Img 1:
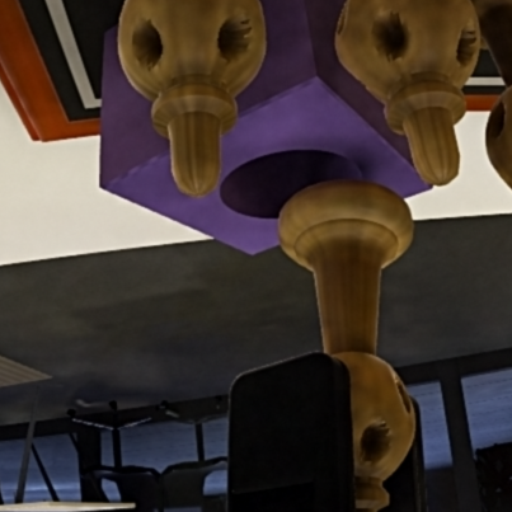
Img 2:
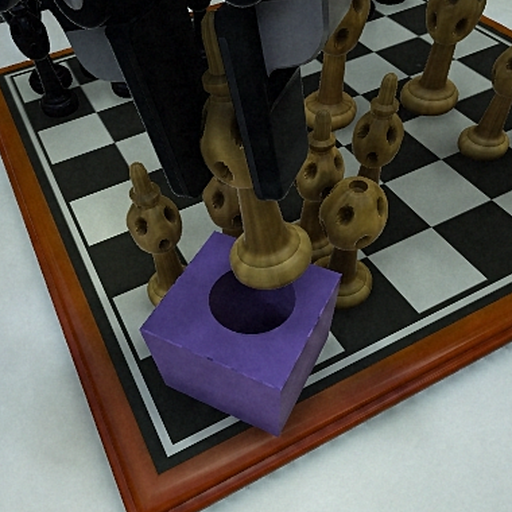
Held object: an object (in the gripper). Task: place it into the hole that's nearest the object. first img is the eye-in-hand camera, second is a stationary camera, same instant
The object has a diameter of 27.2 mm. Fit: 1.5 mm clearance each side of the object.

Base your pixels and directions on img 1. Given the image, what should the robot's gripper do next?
Tilt the object's tail end 6 degrees to the right and 9 degrees further from the camera, pivoting on its leading end. Move the object 1.02 cm to the left and 0.20 cm further from the camera. Then push it straight in.
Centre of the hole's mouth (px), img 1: (290, 187)
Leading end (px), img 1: (345, 216)
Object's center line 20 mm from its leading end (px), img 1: (348, 305)
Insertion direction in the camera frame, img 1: [-0.14, -0.95, 0.29]
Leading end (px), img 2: (272, 261)
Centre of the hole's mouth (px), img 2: (252, 297)
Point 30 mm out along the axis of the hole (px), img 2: (248, 231)
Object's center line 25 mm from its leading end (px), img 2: (256, 197)
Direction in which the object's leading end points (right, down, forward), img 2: [0.22, 0.54, 0.81]
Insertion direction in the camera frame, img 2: [0.05, 0.50, 0.87]
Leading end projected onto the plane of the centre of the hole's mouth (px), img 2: (271, 280)
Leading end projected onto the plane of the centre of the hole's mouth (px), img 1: (338, 175)
